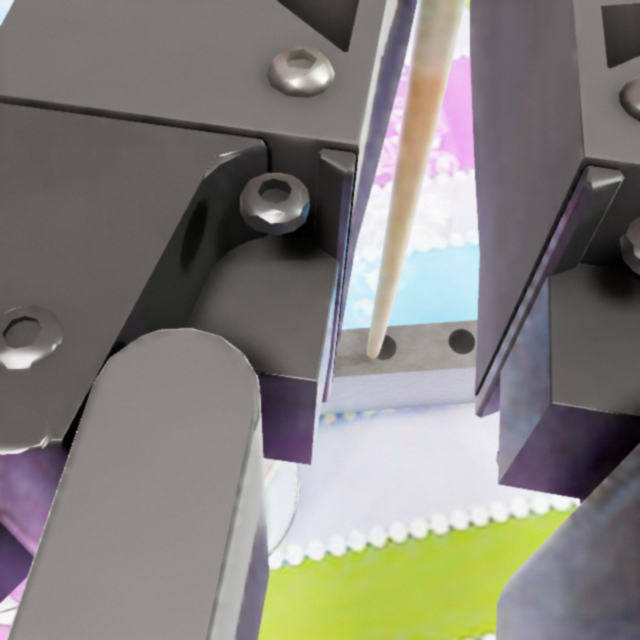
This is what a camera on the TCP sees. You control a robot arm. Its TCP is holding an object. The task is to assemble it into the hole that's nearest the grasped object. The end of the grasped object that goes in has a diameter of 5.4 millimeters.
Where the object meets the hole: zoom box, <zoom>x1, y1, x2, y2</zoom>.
<zoom>330, 310, 430, 410</zoom>
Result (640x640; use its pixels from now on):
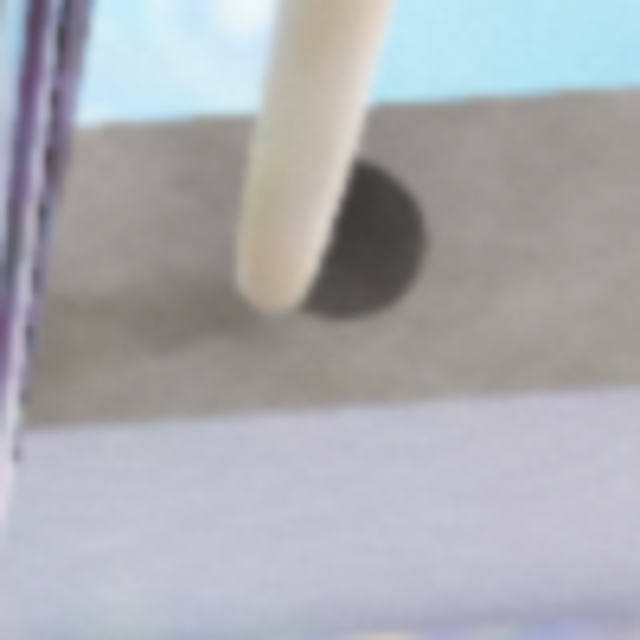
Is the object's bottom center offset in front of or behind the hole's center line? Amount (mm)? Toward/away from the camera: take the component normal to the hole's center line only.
In front, 4.7 mm
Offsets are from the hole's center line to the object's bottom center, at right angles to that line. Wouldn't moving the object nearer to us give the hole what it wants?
No
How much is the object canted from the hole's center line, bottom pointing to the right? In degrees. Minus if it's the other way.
0
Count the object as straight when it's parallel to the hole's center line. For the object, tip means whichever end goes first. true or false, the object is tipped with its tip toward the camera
false
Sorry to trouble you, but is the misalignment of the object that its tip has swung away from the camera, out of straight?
Yes
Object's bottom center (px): (271, 286)
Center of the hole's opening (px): (339, 238)
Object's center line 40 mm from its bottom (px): (309, 87)
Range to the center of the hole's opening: 29.4 cm
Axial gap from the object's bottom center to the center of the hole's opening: 1.5 mm
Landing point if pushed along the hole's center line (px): (269, 295)
